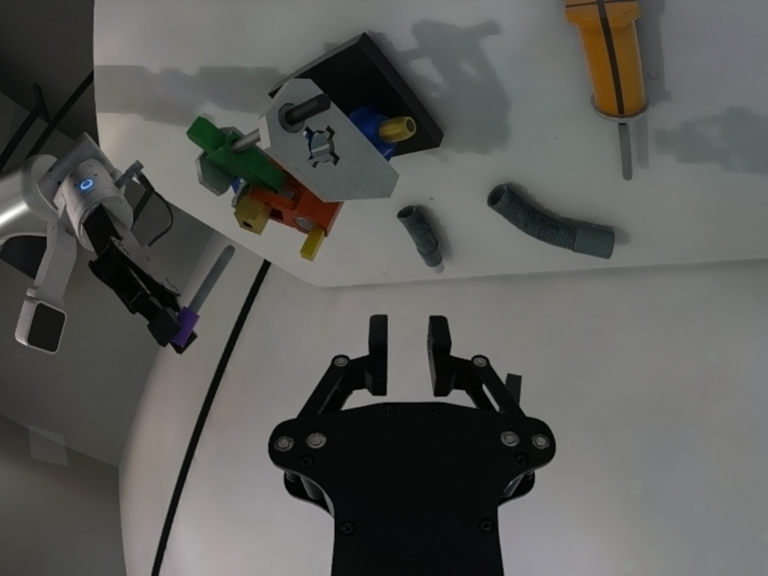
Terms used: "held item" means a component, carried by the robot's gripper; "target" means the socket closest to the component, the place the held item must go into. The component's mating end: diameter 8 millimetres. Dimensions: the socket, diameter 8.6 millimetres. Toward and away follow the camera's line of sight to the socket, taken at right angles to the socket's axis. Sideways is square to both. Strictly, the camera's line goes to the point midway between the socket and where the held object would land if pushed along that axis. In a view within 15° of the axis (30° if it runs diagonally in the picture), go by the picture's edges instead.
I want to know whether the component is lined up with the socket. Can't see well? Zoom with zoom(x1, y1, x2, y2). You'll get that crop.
zoom(180, 200, 280, 300)
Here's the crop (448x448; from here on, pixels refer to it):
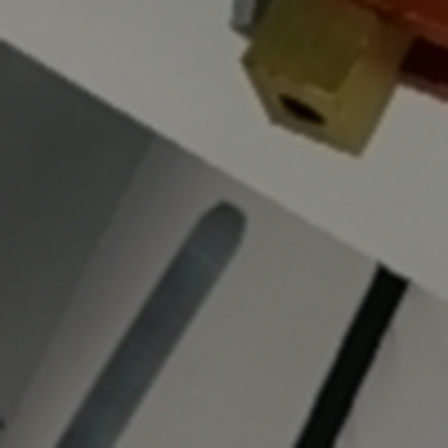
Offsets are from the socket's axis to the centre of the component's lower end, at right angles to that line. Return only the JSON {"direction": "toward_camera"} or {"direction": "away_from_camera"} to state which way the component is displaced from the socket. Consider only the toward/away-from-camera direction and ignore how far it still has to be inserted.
{"direction": "toward_camera"}
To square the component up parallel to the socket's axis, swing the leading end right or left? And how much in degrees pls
7° left
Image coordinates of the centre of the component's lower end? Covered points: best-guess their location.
[235, 207]
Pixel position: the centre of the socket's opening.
[300, 111]
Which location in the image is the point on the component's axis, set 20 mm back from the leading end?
[165, 316]
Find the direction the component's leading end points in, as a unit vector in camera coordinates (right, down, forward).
[0.44, -0.84, 0.31]
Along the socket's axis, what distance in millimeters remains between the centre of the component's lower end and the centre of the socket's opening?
21.6 mm
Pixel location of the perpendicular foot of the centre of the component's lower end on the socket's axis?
[241, 226]
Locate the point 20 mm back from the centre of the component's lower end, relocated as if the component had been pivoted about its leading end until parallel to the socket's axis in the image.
[178, 322]
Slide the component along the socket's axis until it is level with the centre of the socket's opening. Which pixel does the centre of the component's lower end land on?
[296, 89]
